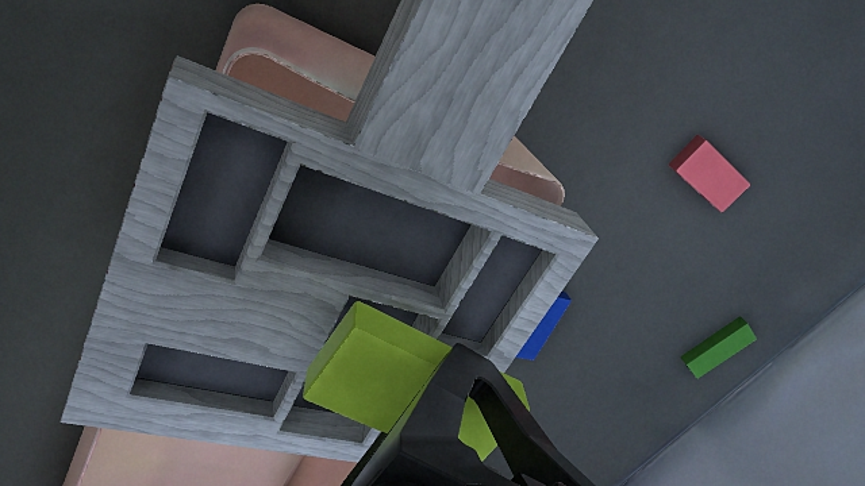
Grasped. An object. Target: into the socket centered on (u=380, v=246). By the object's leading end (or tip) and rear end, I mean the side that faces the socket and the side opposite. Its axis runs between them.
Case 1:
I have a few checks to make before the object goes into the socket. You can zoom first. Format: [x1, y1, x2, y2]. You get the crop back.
[130, 16, 600, 486]
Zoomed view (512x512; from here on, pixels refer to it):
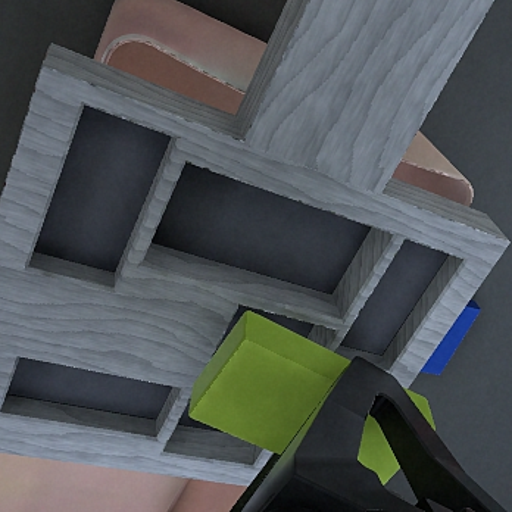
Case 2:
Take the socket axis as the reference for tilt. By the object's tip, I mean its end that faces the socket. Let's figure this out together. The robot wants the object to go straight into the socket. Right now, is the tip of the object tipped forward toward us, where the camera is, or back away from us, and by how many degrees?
Back away from us, 6.4 degrees.
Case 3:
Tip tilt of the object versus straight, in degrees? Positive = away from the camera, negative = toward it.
+6.4°
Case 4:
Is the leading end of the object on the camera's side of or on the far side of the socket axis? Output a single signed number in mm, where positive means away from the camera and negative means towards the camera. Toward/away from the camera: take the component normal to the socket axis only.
+34.3
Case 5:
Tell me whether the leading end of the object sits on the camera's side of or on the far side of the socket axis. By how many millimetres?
Far side, 34.3 mm
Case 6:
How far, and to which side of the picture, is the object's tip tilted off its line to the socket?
8.1° to the right
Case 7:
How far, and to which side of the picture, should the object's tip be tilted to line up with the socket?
8.1° to the left
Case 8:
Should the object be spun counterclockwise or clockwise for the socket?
Counterclockwise
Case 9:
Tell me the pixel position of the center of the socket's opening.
(273, 250)
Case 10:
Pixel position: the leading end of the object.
(312, 390)
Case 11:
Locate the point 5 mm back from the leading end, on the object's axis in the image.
(313, 403)
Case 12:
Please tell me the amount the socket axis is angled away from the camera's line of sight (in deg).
34.3°
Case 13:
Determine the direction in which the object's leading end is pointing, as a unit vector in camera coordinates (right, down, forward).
[-0.07, -0.48, 0.87]
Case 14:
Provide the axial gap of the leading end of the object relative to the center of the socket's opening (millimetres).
19.9 mm
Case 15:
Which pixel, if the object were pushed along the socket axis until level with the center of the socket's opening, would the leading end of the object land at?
(298, 343)
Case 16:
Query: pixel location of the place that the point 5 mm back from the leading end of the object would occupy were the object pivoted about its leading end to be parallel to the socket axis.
(316, 404)
